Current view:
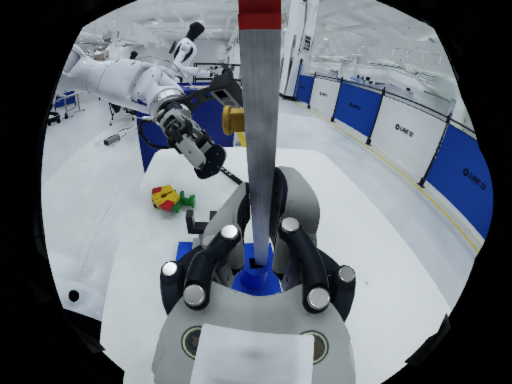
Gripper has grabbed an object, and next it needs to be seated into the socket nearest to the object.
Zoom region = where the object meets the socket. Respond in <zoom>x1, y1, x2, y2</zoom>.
<zoom>210, 210, 310, 310</zoom>
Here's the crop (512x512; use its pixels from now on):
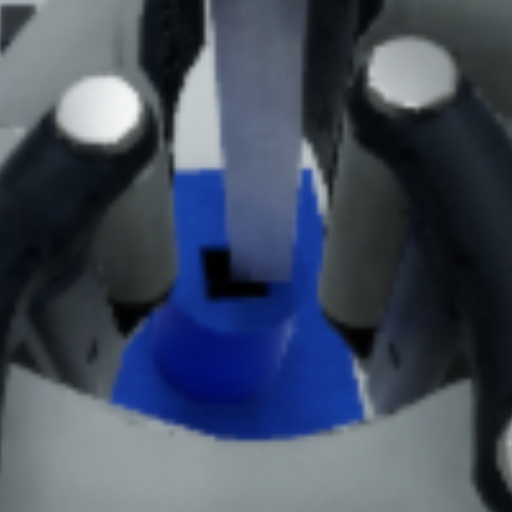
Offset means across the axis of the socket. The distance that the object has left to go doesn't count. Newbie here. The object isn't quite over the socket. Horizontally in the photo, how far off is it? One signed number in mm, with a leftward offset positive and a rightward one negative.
-5.4 mm
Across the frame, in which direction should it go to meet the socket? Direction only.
left
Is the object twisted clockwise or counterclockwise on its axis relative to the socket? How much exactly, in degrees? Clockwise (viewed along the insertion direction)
Clockwise, 8°
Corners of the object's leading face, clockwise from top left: (234, 227), (291, 228), (290, 282), (231, 281)
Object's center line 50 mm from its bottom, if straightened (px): (296, 120)
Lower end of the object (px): (261, 254)
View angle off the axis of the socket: 34°
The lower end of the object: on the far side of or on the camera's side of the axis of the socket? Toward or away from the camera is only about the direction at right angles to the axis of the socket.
Far side
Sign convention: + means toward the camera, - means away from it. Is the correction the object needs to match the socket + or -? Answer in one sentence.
The correction is +.
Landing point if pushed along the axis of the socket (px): (259, 264)
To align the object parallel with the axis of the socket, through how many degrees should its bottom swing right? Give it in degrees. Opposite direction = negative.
-5
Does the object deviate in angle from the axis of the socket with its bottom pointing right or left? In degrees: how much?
Right, 5°
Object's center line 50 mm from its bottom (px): (262, 176)
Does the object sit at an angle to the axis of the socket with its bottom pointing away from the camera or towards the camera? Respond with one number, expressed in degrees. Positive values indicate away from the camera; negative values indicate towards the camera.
17
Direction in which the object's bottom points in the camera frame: [0.02, 0.62, 0.78]
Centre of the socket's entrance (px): (234, 271)
